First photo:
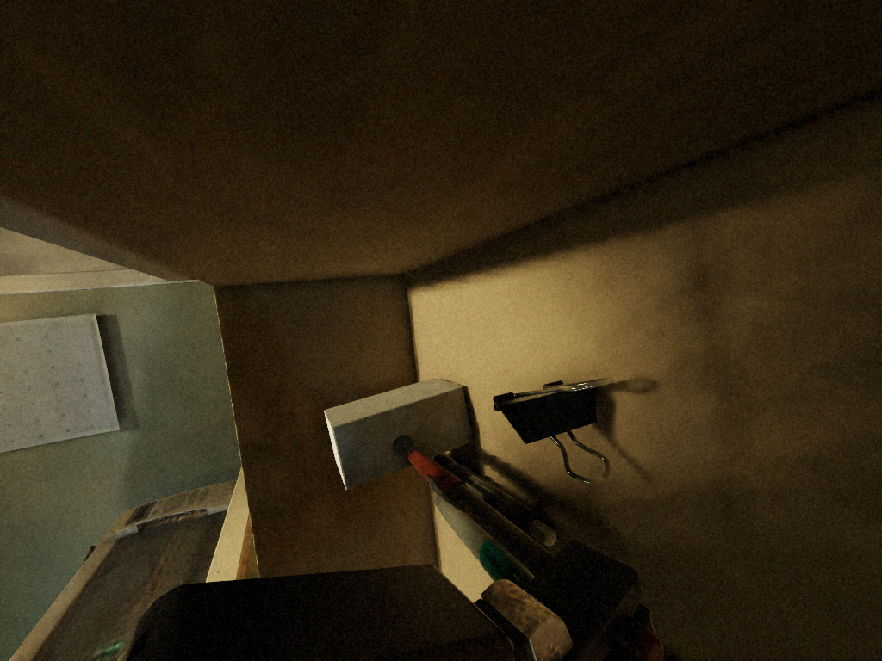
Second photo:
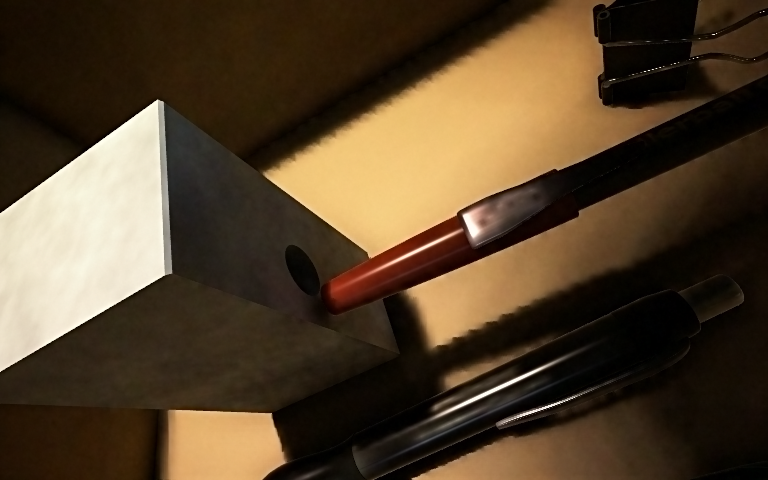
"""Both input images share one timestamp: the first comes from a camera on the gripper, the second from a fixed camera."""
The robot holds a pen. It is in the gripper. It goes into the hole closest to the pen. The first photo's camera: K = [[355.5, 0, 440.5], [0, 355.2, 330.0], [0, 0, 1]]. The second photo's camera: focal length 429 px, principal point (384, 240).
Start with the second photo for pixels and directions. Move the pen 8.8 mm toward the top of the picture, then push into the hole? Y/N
No. Tilt the pen's back end 2° toward the top of the picture and 2° nearer to the camera, pivoting on its leading end. Then make that move, and guide it straight in.
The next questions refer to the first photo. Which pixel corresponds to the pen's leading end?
(413, 455)
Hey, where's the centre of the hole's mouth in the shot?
(403, 445)
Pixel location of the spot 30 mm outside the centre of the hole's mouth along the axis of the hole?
(419, 462)
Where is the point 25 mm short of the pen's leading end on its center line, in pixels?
(430, 470)
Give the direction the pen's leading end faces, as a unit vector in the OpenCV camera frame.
[-0.44, 0.00, 0.90]
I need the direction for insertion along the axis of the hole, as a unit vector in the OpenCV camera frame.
[-0.39, 0.01, 0.92]
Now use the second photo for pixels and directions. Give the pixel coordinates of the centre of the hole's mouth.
(303, 270)
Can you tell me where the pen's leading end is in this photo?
(328, 300)
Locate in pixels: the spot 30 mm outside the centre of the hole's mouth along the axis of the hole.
(419, 208)
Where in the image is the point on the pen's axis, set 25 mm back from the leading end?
(427, 255)
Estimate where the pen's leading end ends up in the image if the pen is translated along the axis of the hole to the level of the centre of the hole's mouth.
(321, 304)
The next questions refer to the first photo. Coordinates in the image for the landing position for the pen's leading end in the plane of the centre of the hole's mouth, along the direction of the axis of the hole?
(412, 454)
